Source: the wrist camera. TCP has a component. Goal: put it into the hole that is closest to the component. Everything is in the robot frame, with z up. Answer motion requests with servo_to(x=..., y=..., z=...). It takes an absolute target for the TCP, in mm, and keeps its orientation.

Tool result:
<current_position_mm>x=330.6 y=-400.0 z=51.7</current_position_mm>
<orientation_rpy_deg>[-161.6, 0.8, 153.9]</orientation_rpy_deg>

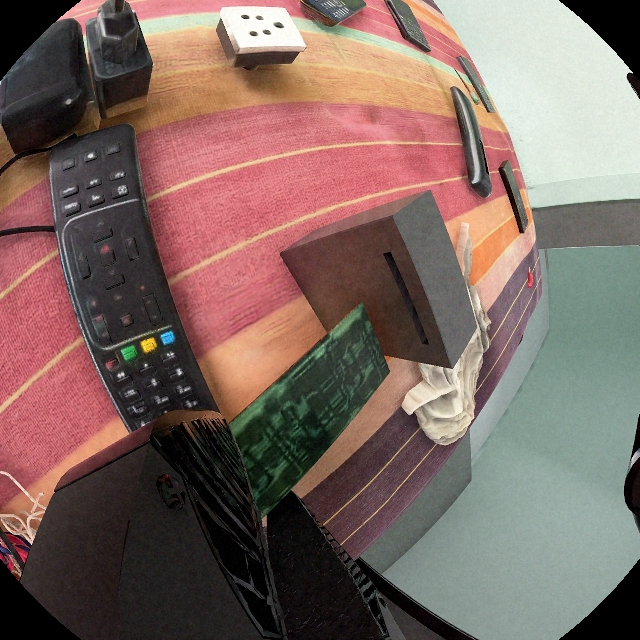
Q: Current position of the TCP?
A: x=330.6 y=-400.0 z=51.7
